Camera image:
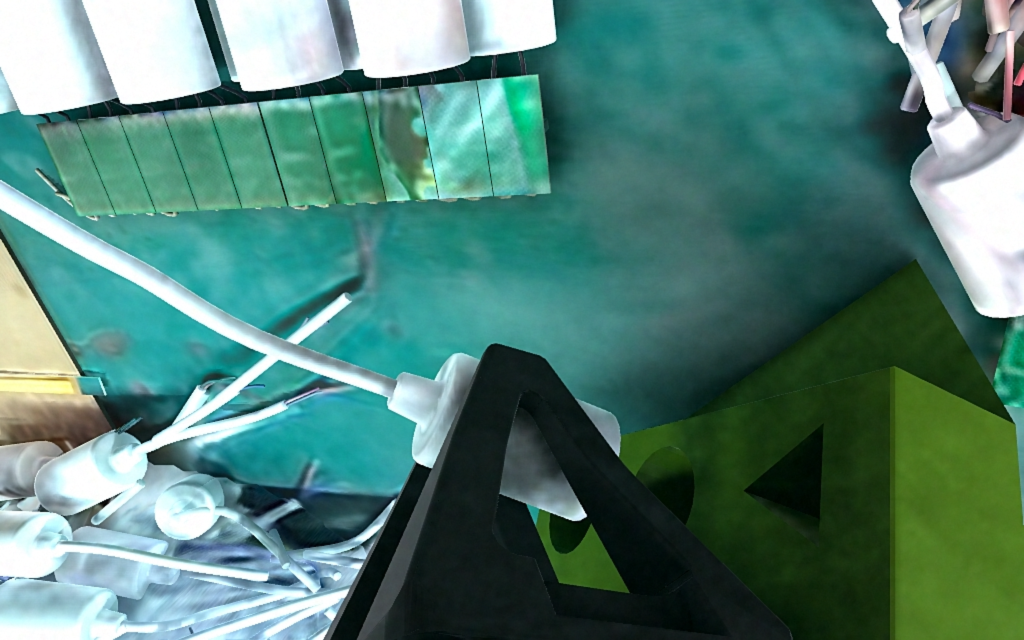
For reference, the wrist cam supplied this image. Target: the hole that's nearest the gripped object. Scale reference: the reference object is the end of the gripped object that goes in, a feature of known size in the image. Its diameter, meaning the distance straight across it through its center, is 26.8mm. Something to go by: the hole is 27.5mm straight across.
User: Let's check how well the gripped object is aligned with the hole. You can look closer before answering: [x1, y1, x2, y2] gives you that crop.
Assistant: [170, 20, 790, 640]
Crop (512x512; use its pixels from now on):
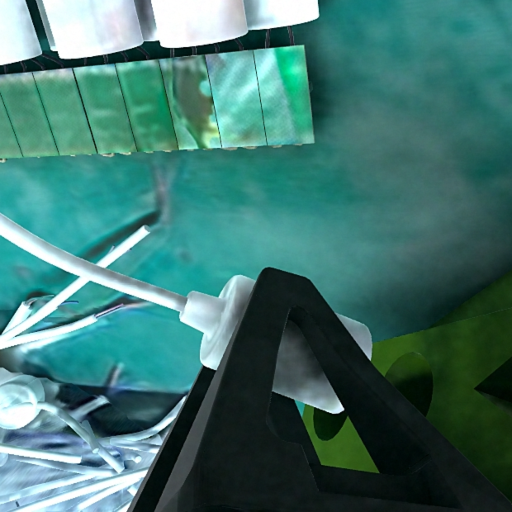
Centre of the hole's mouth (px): (403, 395)
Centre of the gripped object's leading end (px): (347, 367)
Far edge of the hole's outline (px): (380, 387)
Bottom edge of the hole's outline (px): (390, 440)
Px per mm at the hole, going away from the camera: 1.9
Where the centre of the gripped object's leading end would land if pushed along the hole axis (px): (411, 390)
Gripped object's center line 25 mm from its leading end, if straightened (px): (270, 340)
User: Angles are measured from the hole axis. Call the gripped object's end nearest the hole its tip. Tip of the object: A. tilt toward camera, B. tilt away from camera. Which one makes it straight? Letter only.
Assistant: B
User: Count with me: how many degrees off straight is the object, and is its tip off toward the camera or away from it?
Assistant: 4 degrees, toward the camera.
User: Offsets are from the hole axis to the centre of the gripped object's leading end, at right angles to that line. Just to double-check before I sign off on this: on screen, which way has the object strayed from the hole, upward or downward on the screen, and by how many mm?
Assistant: Upward, 2.3 mm
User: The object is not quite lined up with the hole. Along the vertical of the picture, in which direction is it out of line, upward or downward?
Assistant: Upward
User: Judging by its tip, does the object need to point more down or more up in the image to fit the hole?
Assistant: up
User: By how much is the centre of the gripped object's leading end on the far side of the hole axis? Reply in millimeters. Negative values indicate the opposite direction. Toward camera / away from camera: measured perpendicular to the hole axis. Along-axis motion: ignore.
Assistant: -3.2
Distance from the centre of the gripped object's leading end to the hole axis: 4.0 mm
